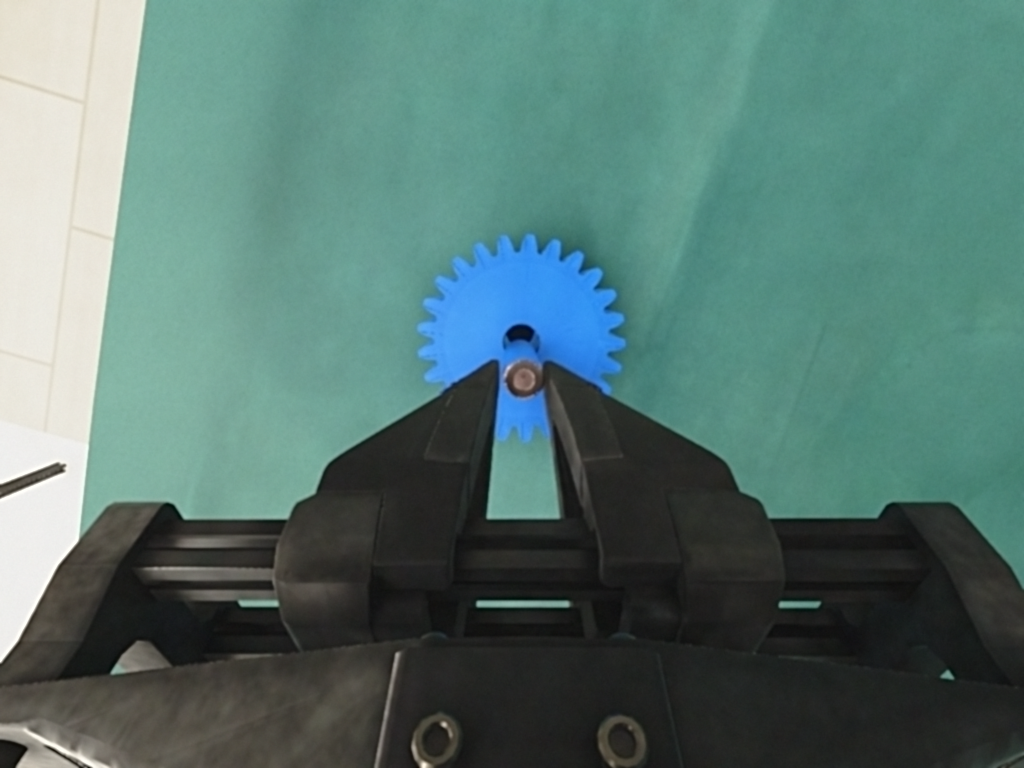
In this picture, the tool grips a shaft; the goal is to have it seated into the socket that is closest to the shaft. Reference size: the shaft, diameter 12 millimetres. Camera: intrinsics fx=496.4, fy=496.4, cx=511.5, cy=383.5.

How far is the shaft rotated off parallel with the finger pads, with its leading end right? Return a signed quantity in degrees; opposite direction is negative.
-2

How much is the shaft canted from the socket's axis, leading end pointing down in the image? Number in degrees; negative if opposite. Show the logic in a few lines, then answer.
Leading end at (519, 355)
50 mm back along its center line: (523, 379)
If it were straight, that would be at (521, 378)
The difference has a component of 1.3 px down in the image
At about 3.41 px/mm, that's 1.3 / 3.41 = 0.4 mm
Its back end leans asin(0.4 / 50) = 0° that way
So: 0

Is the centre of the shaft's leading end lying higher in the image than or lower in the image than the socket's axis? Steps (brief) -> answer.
Leading end at (519, 355), socket at (521, 342)
Gap along the axis ≈ 1.8 mm
Pushed straight in, it lands at (519, 354)
Its miss has a component of 12.1 px down in the image
Scale that way ≈ 2.55 px/mm
Offset = 12.1 / 2.55 = 4.7 mm
So: lower

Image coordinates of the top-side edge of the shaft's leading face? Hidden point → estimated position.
(519, 339)

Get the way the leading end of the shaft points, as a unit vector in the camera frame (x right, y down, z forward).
[-0.01, -0.20, 0.98]

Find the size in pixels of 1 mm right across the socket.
2.6
